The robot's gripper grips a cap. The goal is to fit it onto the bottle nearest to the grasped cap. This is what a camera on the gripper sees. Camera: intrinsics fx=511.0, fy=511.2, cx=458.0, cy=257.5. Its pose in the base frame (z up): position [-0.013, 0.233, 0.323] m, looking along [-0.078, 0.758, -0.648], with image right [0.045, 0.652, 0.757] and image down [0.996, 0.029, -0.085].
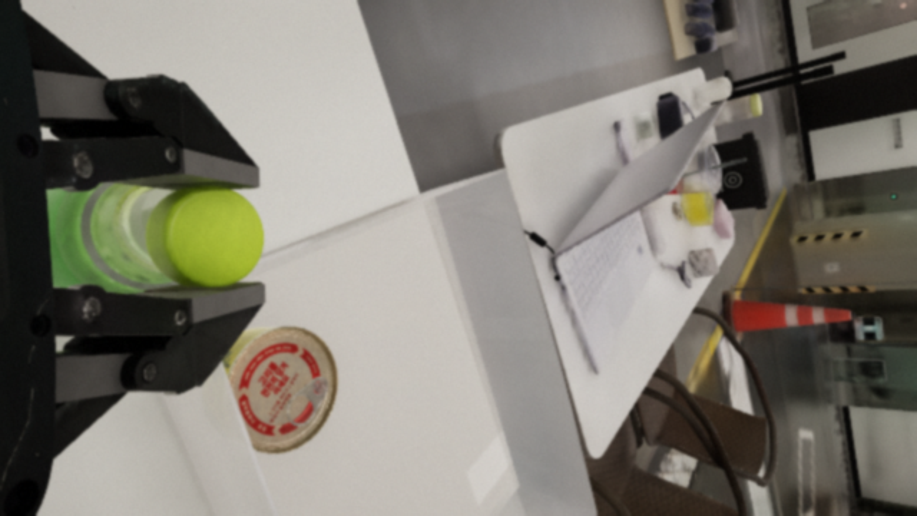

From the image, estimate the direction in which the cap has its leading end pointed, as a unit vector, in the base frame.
[-0.09, -0.05, -0.99]
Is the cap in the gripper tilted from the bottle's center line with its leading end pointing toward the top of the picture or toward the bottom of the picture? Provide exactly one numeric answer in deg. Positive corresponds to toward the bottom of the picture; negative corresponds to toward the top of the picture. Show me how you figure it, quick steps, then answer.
Leading end at (199,237)
10 mm back along its center line: (216,236)
If it were straight, that would be at (214,233)
The difference has a component of 3.6 px toward the bottom of the picture
At about 3.51 px/mm, that's 3.6 / 3.51 = 1.0 mm
Its back end leans asin(1.0 / 10) = 6° that way, so its leading end points toward the top of the picture
Answer: -6
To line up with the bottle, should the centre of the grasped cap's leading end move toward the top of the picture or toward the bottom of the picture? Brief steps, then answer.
Leading end at (199,237), bottle at (186,219)
Gap along the axis ≈ 12.7 mm
Pushed straight on, it lands at (182,241)
Its miss has a component of 20.4 px toward the bottom of the picture
Scale that way ≈ 3.21 px/mm
Offset = 20.4 / 3.21 = 6.4 mm
Answer: Up
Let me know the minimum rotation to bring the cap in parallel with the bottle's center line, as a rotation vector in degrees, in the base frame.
[3, -5, 0]
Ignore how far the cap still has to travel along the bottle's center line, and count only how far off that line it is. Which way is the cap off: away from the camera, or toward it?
toward
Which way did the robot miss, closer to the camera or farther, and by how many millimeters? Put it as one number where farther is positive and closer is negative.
-3.6 mm
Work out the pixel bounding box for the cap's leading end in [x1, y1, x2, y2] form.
[145, 187, 246, 287]
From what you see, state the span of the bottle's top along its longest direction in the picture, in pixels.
87 px
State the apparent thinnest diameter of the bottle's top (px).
77 px
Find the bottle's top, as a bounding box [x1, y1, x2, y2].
[141, 179, 226, 259]
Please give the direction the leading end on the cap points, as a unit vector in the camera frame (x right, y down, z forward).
[-0.79, -0.01, 0.62]
